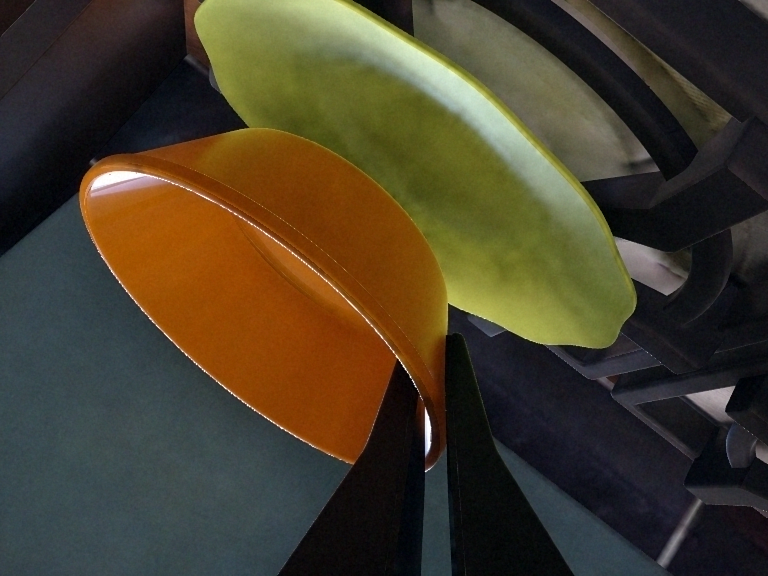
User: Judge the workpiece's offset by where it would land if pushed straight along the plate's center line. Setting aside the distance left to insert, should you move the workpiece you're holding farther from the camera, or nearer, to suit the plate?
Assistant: Nearer
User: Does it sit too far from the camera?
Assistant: Yes.
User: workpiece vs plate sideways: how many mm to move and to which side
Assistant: 4.0 mm, right
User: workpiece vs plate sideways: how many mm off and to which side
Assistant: 4.0 mm, left
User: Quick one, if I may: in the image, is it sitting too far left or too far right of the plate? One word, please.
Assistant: left
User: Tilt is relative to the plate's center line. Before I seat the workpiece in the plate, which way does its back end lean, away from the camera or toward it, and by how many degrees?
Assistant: Toward the camera, by 11 degrees.
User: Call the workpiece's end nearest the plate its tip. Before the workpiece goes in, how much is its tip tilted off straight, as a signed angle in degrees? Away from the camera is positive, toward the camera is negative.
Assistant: +11°
